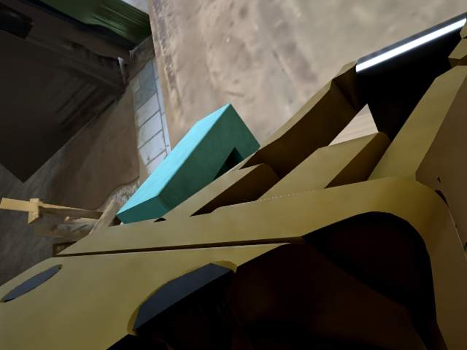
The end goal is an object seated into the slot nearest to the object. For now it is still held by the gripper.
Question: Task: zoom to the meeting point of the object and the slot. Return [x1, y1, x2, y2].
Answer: [160, 120, 290, 250]
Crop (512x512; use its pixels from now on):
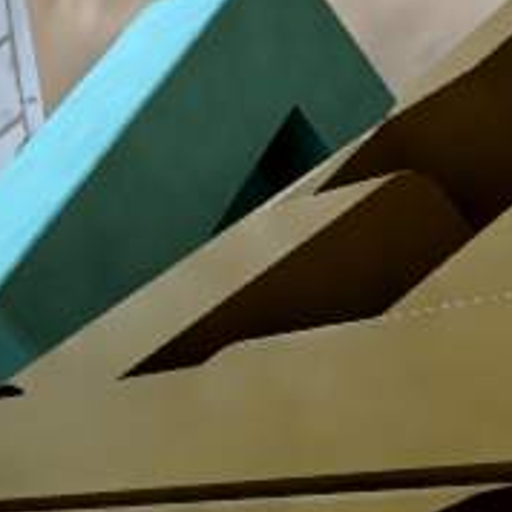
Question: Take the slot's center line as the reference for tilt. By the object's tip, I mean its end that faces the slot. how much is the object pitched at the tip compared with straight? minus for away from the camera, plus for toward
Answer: -10°
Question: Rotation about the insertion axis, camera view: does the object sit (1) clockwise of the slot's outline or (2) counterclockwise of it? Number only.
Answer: 1
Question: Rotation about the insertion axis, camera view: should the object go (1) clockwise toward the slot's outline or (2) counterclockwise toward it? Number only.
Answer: 2
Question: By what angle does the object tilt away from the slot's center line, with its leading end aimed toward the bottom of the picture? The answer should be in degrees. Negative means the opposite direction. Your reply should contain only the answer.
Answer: -6
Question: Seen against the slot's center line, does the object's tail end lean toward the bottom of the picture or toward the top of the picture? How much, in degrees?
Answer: 6° down
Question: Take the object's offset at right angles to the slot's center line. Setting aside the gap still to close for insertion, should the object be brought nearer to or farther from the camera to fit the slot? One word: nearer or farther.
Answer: nearer
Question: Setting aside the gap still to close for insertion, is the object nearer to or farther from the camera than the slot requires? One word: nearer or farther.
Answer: farther
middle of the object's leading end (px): (338, 200)
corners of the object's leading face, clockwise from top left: (216, 236), (409, 101), (440, 170), (254, 314)
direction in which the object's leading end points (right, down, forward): [-0.69, 0.18, 0.70]
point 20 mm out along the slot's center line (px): (356, 185)
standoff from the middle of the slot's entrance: 9 mm
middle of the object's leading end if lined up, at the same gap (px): (303, 208)
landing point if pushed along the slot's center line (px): (299, 217)
